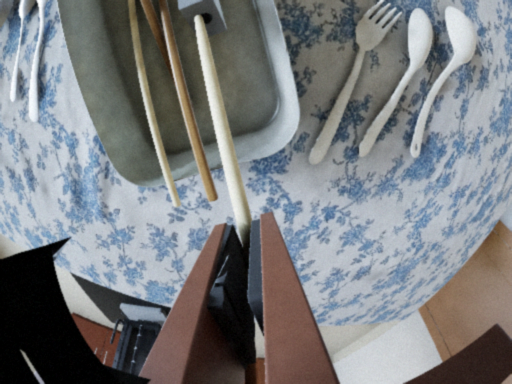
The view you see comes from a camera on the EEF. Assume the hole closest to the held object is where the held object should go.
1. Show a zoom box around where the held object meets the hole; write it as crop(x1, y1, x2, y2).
crop(160, 0, 260, 100)
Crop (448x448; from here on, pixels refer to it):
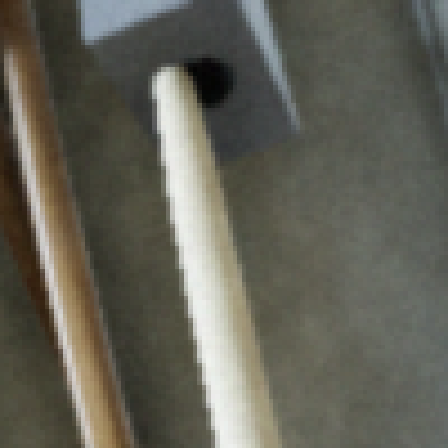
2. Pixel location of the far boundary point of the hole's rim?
[204, 108]
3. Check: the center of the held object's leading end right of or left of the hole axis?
left
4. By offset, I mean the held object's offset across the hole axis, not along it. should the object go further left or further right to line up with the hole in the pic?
further right
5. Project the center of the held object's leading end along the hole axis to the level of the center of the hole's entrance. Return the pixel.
[170, 70]
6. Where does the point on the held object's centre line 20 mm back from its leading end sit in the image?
[196, 199]
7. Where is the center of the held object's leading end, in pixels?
[171, 76]
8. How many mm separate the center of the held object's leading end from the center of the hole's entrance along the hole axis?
1 mm
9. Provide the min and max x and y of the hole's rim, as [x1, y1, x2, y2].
[164, 58, 236, 109]
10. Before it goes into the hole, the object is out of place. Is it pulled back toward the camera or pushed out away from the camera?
Pulled back
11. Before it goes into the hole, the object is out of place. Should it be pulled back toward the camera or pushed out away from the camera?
Pushed out
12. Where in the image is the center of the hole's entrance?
[200, 84]
